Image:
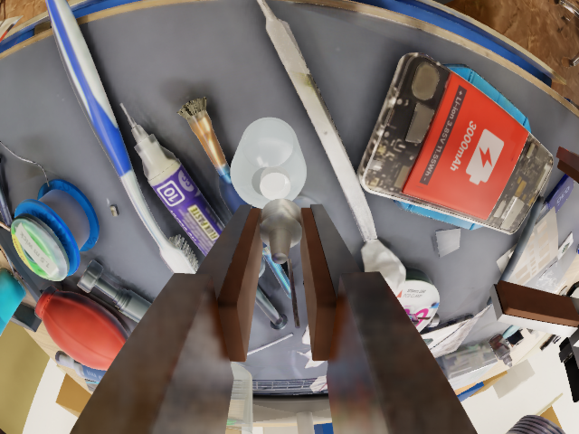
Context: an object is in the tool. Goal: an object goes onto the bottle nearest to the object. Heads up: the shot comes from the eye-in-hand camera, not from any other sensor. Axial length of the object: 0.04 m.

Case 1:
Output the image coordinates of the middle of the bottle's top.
[275, 186]

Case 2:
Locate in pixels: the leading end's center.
[281, 215]

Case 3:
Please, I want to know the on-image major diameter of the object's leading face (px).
40 px

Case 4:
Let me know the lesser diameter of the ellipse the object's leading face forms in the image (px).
33 px

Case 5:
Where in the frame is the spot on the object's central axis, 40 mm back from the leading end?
[276, 324]

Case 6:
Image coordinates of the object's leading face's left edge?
[261, 216]

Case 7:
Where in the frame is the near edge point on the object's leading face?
[280, 198]

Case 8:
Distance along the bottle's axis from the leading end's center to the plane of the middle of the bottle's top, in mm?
3 mm

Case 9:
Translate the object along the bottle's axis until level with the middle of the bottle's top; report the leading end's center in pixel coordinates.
[281, 211]

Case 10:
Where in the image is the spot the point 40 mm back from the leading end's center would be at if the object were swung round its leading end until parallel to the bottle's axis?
[291, 319]

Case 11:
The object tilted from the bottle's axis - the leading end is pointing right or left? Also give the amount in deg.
right, 5°

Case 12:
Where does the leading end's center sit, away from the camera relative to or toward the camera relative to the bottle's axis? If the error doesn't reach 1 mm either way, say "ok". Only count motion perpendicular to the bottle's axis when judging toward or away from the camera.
away

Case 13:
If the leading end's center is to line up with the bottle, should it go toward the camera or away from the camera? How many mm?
toward, 9 mm

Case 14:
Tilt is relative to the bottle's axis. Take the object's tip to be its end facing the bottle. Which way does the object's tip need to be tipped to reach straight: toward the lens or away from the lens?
Away from the lens, by 2°.

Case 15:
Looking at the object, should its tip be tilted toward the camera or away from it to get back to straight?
away

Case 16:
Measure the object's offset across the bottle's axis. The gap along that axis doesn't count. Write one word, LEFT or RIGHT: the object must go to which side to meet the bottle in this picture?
LEFT

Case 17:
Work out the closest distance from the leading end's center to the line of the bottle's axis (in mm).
9 mm
